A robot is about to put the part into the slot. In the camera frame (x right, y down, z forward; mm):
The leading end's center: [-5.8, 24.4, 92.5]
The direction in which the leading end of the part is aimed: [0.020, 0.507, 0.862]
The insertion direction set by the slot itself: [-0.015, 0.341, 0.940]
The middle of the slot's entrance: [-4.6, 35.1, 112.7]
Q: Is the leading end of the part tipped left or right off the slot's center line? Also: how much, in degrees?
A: right, 2°
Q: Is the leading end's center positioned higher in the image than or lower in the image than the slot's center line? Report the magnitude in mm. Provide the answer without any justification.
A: higher, 3 mm
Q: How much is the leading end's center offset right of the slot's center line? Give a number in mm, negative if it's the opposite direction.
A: -2
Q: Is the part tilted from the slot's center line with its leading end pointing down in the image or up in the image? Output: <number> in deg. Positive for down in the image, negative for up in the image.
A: 11
